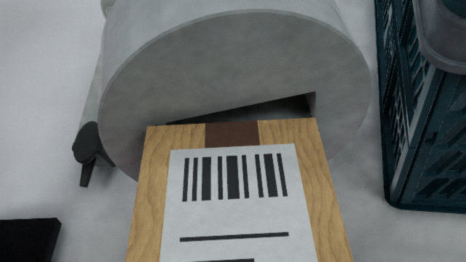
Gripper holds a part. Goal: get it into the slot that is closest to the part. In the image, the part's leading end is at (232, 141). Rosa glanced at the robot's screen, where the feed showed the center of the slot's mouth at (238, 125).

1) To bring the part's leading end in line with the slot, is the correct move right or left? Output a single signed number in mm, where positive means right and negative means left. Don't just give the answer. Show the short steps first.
Leading end at (232, 141), slot at (238, 125)
Gap along the axis ≈ 12.0 mm
Pushed straight in, it lands at (228, 124)
Its miss has a component of 9.4 px left
Scale that way ≈ 1.86 px/mm
Offset = 9.4 / 1.86 = 5.1 mm
=> +5.1
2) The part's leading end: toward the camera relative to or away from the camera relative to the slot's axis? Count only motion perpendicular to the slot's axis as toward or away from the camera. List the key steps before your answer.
Leading end at (232, 141), slot at (238, 125)
Gap along the axis ≈ 12.0 mm
Pushed straight in, it lands at (228, 124)
Its miss has a component of 2.9 px toward the camera
Scale that way ≈ 1.21 px/mm
Offset = 2.9 / 1.21 = 2.4 mm
=> Toward
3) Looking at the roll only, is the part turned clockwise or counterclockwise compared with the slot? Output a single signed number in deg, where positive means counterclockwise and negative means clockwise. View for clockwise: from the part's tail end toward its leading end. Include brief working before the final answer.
Across its leading end, its midline runs from (151, 145) to (313, 137)
Matched to the slot, that would run from (153, 152) to (313, 130)
So it's rolled about 6° clockwise
=> -6
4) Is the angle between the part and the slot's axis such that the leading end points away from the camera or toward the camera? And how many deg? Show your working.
If it were straight, the part would be seen about 51° from end-on
It's seen about 42° from end-on
Its tail end leans 51 - 42 = 9° toward the camera, so its leading end points away from the camera
=> Away, 9 degrees
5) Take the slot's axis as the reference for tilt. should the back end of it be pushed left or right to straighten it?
right
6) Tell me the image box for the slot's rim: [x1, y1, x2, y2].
[154, 91, 315, 156]
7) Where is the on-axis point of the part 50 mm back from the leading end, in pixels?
(236, 218)
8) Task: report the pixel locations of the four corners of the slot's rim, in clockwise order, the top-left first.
(154, 125), (315, 91), (315, 125), (167, 156)
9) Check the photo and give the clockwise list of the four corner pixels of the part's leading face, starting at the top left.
(147, 125), (315, 117), (311, 156), (155, 164)
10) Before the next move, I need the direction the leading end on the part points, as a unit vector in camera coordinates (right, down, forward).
[-0.03, -0.65, 0.76]
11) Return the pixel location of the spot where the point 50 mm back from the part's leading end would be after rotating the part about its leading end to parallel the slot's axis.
(249, 226)
